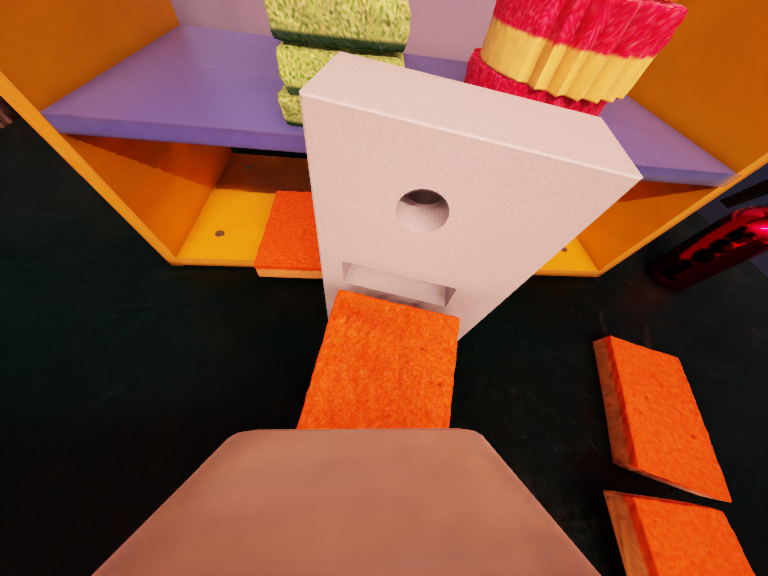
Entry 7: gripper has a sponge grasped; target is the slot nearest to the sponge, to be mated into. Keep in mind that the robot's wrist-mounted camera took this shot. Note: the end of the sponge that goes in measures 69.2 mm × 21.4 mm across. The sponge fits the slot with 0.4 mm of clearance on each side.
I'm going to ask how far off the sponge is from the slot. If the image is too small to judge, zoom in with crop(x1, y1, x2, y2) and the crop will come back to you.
crop(270, 250, 520, 500)
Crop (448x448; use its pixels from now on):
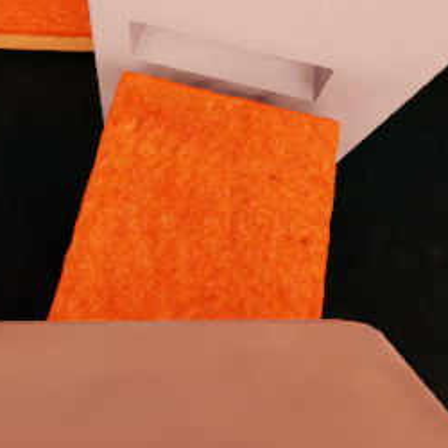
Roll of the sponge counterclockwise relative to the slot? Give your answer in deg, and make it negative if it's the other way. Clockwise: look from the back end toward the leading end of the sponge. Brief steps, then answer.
Across its leading end, its midline runs from [126, 76] to [330, 127]
Matched to the slot, that would run from [127, 77] to [331, 127]
So it's rolled about 2° clockwise
Answer: -2
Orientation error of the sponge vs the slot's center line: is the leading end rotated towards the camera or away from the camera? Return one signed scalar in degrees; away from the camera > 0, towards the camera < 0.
-12
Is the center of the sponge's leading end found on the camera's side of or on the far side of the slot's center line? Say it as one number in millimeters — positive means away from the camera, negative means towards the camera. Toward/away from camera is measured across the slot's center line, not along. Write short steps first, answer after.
Leading end at [229, 102], slot at [227, 63]
Gap along the axis ≈ 15.9 mm
Pushed straight in, it lands at [236, 62]
Its miss has a component of 2.5 px towards the camera
Scale that way ≈ 1.65 px/mm
Offset = 2.5 / 1.65 = 1.5 mm
Answer: -1.5
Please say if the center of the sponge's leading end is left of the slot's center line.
No
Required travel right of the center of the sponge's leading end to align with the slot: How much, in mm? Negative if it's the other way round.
-3.1
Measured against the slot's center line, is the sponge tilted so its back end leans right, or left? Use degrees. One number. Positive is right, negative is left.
-1
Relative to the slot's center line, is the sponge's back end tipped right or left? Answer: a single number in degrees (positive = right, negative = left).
-1
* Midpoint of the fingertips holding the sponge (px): [159, 405]
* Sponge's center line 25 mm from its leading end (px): [213, 180]
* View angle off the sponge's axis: 73°
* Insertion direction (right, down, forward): [0.19, -0.82, 0.55]
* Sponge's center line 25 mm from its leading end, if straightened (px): [216, 176]
